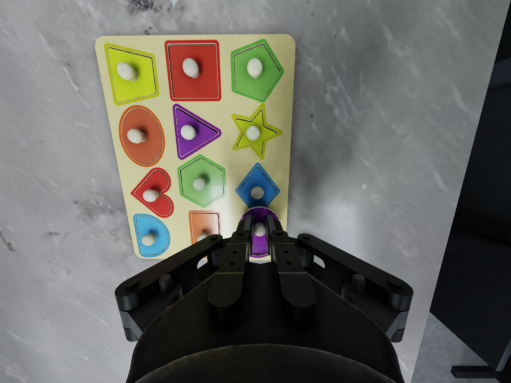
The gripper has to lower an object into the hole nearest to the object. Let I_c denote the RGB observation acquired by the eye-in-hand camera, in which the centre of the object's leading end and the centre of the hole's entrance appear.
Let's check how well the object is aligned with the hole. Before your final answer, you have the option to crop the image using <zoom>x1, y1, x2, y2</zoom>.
<zoom>190, 160, 310, 280</zoom>
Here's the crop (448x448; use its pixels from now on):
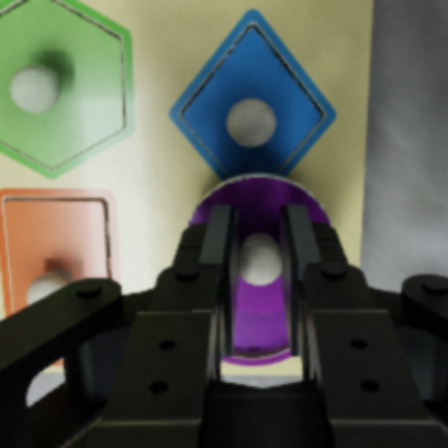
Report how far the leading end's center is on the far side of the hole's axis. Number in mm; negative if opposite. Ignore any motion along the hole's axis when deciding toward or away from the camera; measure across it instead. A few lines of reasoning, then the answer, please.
Leading end at (259, 242), hole at (251, 296)
Gap along the axis ≈ 6.8 mm
Pushed straight in, it lands at (259, 232)
Its miss has a component of 63.5 px toward the camera
Scale that way ≈ 3.03 px/mm
Offset = 63.5 / 3.03 = 21.0 mm
Answer: -21.0
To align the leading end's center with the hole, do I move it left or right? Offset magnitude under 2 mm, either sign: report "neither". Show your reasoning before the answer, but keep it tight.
Leading end at (259, 242), hole at (251, 296)
Gap along the axis ≈ 6.8 mm
Pushed straight in, it lands at (259, 232)
Its miss has a component of 8.1 px right
Scale that way ≈ 3.29 px/mm
Offset = 8.1 / 3.29 = 2.5 mm
Answer: left
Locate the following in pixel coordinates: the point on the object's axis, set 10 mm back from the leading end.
(259, 259)
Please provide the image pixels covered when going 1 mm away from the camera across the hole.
2.9
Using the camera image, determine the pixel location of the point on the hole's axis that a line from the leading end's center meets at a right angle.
(251, 308)
